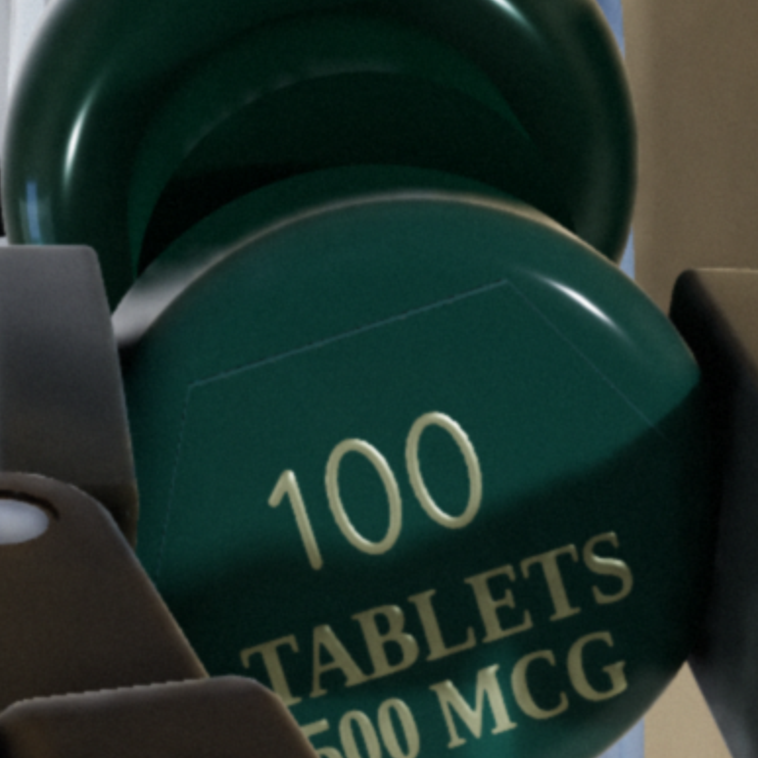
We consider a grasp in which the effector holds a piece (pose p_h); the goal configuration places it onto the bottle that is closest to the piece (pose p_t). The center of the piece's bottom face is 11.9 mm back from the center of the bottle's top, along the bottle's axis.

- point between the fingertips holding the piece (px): x=365, y=388
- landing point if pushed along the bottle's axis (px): x=346, y=391
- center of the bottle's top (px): x=357, y=287
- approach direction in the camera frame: [0.01, -0.37, 0.93]
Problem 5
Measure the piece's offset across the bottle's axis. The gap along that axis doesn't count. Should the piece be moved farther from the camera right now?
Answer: No
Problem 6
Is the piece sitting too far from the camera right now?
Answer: Yes
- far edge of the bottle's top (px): x=420, y=481
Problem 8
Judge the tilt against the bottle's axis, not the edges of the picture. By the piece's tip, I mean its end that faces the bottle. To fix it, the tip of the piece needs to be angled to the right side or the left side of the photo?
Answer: It needs to be angled to the right side.
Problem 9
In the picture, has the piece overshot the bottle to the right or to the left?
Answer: It has overshot to the left.
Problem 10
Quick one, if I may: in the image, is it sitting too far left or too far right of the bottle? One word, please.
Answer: left
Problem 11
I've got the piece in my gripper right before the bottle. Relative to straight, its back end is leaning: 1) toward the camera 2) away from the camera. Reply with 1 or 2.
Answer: 1
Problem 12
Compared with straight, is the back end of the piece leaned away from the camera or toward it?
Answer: Toward the camera
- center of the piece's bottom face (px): x=365, y=455
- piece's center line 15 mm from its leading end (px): x=401, y=518
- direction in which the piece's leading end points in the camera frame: [-0.01, -0.25, 0.97]
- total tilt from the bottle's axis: 7 deg
